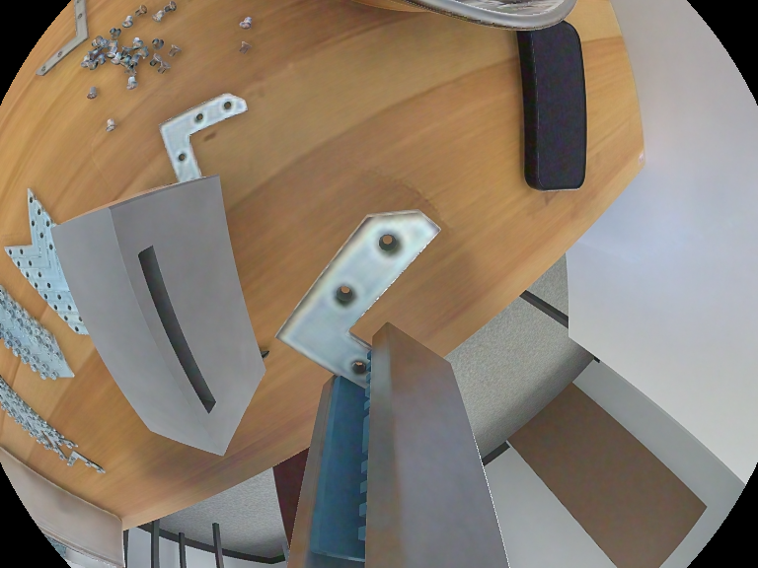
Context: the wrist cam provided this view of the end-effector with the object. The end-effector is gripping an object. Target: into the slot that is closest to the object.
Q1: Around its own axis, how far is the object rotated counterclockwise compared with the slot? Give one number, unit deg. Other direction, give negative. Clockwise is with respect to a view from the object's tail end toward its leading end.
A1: -1

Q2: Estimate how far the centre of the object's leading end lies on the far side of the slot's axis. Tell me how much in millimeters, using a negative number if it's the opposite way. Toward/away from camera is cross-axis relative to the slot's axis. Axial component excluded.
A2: 6.8

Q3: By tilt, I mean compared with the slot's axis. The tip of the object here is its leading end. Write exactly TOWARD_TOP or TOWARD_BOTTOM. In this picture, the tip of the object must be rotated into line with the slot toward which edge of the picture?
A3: TOWARD_TOP
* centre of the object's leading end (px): (275, 335)
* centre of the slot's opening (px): (178, 342)
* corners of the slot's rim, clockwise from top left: (137, 253), (152, 244), (216, 402), (208, 414)
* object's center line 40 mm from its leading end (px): (437, 324)
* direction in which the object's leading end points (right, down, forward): [-0.99, 0.09, 0.07]
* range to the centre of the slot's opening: 8.5 cm
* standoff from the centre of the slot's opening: 26.9 mm
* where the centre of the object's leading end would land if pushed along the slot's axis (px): (195, 328)
